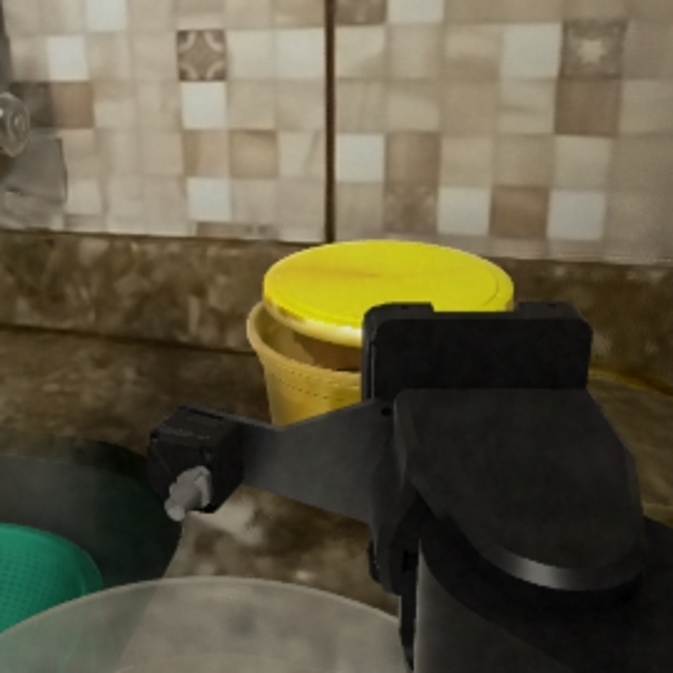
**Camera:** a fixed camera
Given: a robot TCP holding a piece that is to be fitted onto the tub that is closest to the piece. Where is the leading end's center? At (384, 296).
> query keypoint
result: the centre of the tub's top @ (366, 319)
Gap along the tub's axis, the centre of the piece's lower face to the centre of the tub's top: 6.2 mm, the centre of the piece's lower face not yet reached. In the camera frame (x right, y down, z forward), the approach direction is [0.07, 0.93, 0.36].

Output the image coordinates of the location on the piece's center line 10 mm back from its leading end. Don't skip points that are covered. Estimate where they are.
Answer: (385, 277)
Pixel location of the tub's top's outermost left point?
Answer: (246, 316)
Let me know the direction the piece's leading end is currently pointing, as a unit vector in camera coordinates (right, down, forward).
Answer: [0.06, 0.94, 0.35]
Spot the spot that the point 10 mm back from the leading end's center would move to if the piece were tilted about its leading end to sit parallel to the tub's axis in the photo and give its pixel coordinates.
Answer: (384, 277)
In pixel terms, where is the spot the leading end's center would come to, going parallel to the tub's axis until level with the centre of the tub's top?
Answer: (384, 308)
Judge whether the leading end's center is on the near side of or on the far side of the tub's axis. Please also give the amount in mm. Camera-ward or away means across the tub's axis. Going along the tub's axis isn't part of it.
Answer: Unclear from this view: probably between 7.0 mm to the far side and 19.0 mm to the far side. A closer look or another angle would help.
